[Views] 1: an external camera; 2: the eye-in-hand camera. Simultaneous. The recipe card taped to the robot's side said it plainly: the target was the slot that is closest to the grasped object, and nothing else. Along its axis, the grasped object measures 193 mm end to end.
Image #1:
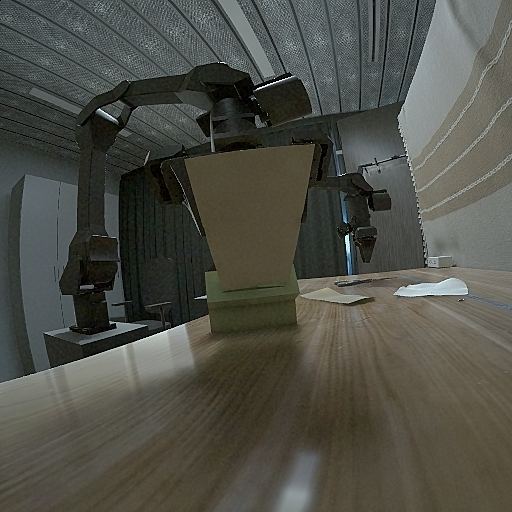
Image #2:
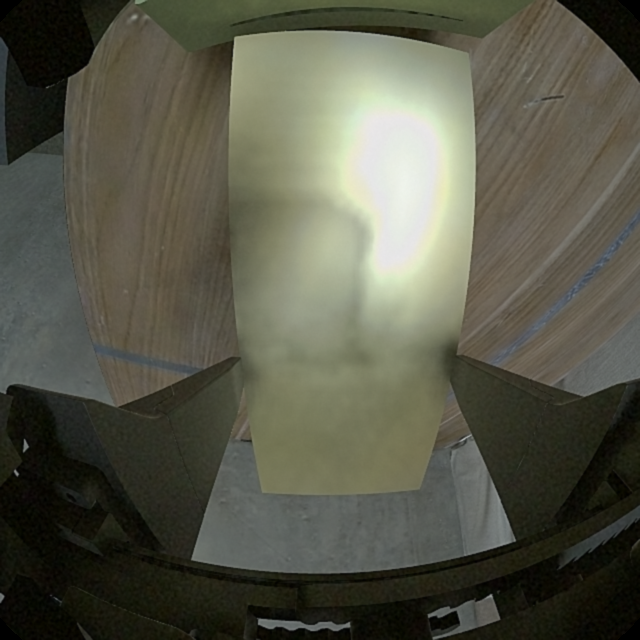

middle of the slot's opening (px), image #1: [255, 288]
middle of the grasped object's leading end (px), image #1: [256, 285]
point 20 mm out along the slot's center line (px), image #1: [257, 282]
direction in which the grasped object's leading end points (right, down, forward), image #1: [0.02, 0.52, 0.85]
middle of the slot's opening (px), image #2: [352, 9]
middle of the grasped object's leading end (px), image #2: [356, 32]
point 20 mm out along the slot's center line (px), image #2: [360, 54]
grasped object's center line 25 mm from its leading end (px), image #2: [358, 92]
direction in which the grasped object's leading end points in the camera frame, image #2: [0.00, -0.94, -0.35]
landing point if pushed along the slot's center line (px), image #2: [352, 10]
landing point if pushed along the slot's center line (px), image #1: [255, 288]
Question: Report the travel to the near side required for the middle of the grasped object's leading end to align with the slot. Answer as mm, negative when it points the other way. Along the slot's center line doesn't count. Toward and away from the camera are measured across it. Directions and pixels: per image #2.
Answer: 0.7
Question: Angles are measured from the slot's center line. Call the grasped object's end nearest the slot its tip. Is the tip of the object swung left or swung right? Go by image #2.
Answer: It's swung right.
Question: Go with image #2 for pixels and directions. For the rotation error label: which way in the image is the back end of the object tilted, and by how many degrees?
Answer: Left, 6°
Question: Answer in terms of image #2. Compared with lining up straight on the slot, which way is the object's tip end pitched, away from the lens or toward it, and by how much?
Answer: Away from the lens, 5°
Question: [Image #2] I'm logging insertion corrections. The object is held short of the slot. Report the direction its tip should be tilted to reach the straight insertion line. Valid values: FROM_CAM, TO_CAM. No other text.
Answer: TO_CAM
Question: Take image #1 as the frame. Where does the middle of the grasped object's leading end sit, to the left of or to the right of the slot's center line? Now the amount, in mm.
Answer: right, 0.3 mm
